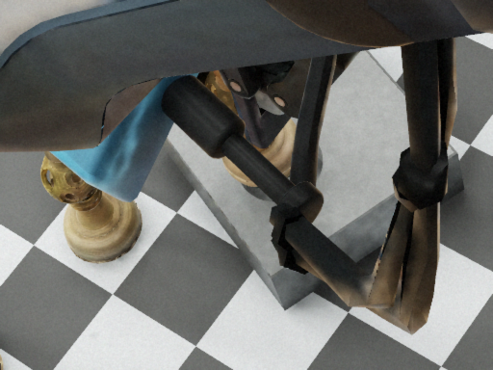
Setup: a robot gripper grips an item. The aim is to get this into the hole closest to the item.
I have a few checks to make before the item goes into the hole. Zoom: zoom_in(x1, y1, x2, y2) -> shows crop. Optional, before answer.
zoom_in(180, 80, 380, 280)
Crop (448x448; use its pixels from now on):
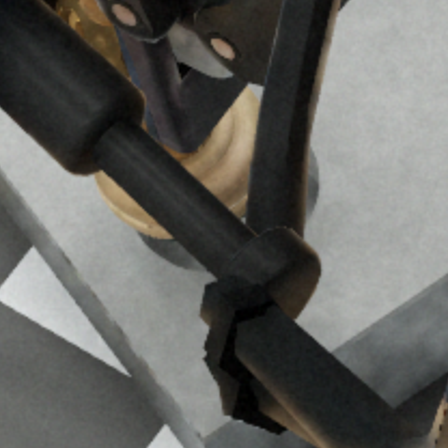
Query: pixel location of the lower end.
[186, 163]
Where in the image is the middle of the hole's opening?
[222, 187]
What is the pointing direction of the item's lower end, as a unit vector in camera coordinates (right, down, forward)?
[0.19, 0.46, 0.87]
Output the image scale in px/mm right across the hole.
6.3
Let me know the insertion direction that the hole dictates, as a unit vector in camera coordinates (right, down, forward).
[0.20, 0.48, 0.85]
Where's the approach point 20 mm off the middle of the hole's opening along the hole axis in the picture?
[198, 124]
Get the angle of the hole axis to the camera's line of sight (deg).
32 degrees
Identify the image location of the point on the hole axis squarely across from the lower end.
[205, 142]
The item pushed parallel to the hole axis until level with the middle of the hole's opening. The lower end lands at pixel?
[203, 208]
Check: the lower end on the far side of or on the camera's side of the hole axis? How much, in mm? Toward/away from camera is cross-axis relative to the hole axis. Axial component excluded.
camera's side, 2 mm
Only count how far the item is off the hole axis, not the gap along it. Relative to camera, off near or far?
Near
